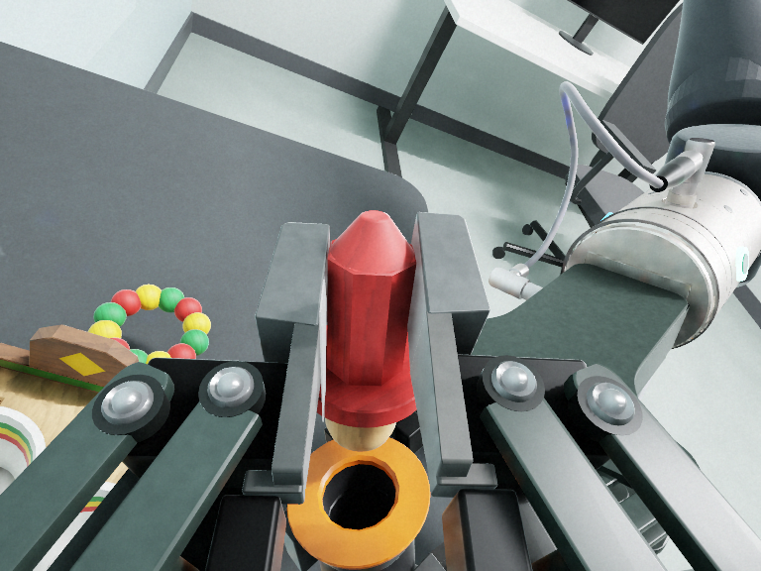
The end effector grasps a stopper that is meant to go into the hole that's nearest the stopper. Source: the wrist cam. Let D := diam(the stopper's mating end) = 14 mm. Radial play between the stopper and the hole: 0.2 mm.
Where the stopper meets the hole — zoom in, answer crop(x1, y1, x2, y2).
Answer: crop(100, 110, 530, 540)
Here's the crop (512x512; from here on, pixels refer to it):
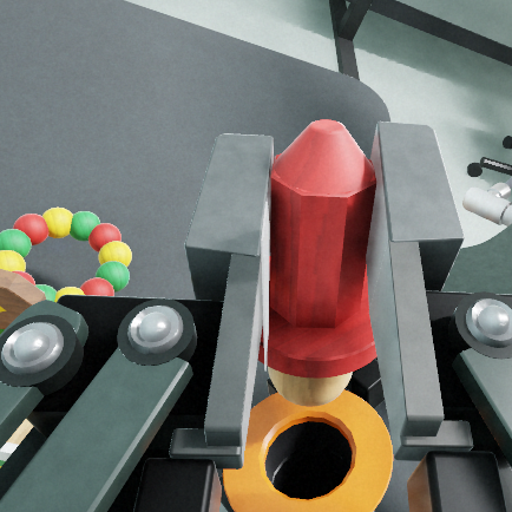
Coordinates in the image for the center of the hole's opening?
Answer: (307, 452)
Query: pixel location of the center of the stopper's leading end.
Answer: (309, 375)
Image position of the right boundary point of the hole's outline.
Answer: (352, 444)
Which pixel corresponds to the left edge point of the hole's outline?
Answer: (262, 460)
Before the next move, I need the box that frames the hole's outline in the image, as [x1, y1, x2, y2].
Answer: [262, 413, 352, 497]
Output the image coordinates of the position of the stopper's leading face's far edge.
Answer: (305, 344)
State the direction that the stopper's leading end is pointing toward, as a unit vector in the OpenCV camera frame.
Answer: [-0.07, 0.84, 0.54]
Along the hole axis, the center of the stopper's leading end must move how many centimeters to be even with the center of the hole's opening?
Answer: 0.89 cm
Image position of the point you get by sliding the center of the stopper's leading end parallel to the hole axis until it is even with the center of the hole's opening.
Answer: (314, 409)
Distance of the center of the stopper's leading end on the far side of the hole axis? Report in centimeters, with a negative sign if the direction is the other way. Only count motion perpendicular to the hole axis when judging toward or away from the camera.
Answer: 0.79
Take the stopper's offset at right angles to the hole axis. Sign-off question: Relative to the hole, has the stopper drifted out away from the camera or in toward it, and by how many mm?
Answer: Out away from the camera, 7.9 mm
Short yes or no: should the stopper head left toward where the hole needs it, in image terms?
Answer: Yes
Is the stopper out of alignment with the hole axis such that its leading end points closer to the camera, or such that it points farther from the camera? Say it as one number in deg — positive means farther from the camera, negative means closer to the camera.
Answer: 3
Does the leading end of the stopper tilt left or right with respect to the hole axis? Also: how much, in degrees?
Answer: Left, 7°
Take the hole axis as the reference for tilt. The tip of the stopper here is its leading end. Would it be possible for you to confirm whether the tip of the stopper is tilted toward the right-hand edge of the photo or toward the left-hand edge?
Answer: It is tilted toward the left-hand edge.
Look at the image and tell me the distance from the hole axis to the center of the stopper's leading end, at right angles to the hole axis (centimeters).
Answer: 0.82 cm
